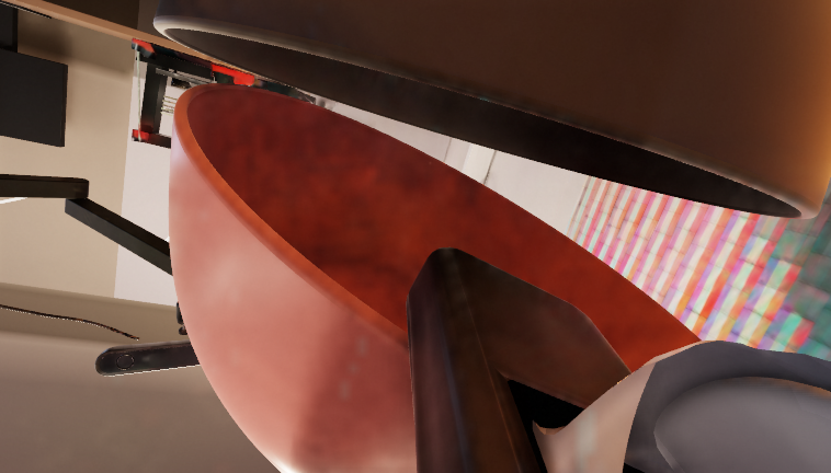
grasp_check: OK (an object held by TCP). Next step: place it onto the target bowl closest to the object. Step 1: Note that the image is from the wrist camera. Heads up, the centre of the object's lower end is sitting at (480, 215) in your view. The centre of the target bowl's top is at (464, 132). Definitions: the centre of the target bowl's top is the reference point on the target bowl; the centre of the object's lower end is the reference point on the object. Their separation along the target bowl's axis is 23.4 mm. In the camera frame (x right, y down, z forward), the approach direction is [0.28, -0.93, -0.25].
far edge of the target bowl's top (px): (469, 142)
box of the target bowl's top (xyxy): [151, 23, 813, 220]
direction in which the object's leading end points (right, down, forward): [0.47, -0.82, -0.32]
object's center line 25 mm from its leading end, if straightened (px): (457, 284)
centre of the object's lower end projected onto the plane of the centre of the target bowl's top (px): (505, 143)

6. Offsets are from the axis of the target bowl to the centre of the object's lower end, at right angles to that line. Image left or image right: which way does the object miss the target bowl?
Image right

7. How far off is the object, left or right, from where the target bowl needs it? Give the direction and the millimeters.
13 mm right

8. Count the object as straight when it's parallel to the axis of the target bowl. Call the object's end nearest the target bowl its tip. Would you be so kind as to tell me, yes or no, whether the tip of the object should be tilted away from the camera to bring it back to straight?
Yes

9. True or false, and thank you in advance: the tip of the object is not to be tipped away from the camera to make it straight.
False

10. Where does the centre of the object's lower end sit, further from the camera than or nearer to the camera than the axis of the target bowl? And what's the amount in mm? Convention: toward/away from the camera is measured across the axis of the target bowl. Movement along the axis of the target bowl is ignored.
Hard to tell from this view: probably between 27 mm nearer and 6 mm nearer. A closer look or another angle would help.

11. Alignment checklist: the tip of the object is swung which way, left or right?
right
